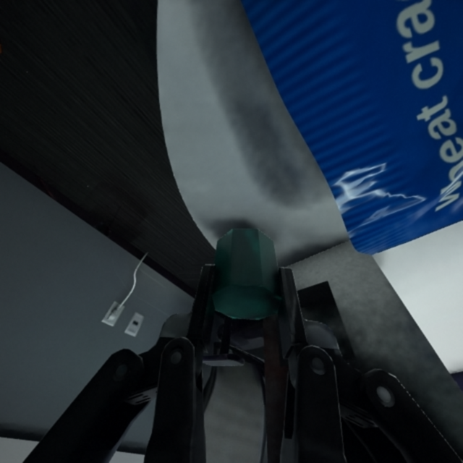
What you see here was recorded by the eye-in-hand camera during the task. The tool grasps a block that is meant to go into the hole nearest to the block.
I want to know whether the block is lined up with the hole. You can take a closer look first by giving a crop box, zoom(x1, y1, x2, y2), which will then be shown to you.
zoom(200, 210, 440, 450)
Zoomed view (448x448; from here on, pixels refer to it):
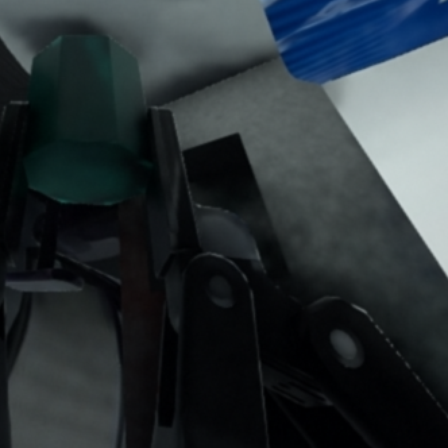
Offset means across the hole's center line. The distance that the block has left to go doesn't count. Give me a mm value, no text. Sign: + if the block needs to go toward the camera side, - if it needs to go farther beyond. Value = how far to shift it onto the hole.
19
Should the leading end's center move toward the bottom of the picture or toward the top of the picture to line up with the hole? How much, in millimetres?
Down, 1 mm
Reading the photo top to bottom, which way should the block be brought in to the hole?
Toward the bottom
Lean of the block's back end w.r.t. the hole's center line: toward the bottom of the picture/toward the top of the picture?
Down
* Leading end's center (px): (122, 141)
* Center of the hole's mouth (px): (197, 208)
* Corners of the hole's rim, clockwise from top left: (138, 165), (238, 131), (291, 278), (149, 295)
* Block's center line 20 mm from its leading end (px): (81, 116)
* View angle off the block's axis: 47°
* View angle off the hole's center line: 33°
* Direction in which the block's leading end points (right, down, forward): [0.74, 0.52, 0.43]
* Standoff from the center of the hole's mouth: 24 mm
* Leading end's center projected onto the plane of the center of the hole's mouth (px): (160, 172)
